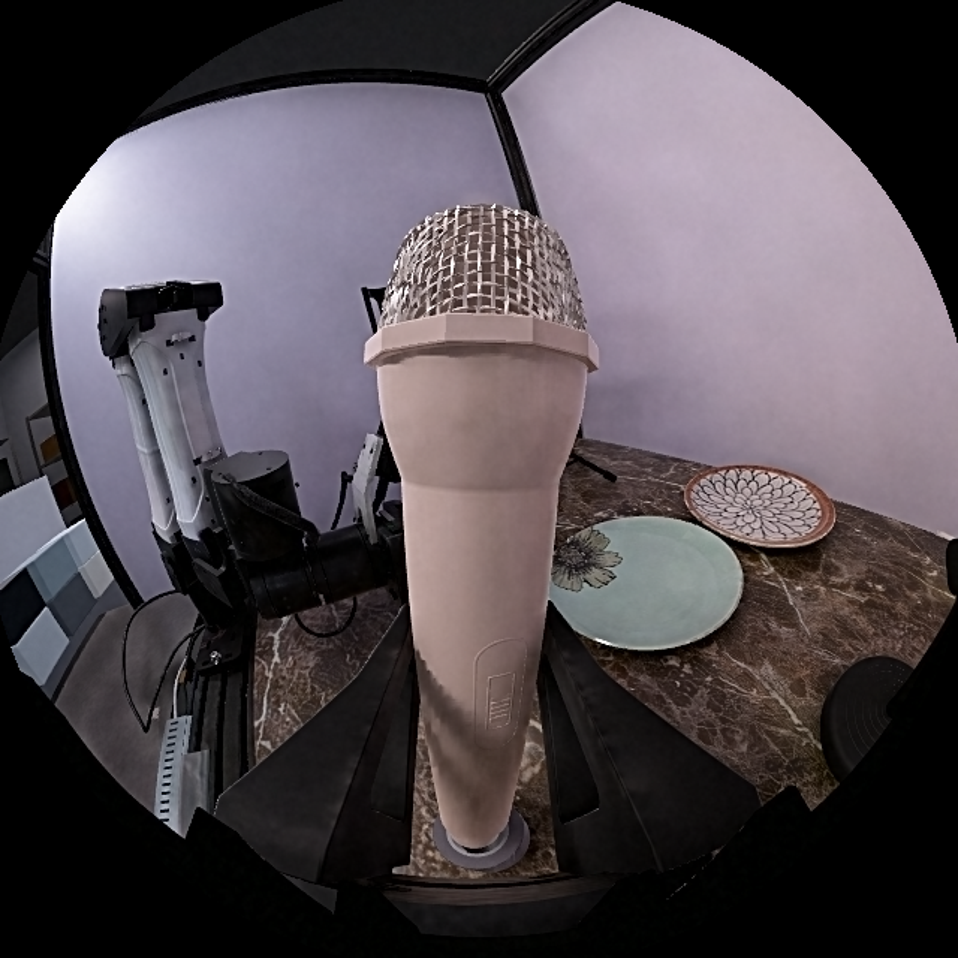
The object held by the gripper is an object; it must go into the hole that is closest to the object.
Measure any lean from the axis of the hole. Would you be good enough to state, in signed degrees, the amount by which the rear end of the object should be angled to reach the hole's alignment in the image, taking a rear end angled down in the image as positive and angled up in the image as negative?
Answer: +12°
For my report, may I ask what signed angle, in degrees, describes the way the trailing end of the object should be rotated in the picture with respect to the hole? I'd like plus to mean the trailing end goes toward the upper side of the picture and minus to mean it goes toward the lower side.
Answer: -12°
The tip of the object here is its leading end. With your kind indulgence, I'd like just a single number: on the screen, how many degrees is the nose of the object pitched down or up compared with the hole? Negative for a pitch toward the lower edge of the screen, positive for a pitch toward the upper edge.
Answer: -12°
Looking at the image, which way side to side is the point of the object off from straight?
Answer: Left
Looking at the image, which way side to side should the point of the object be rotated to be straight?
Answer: Right
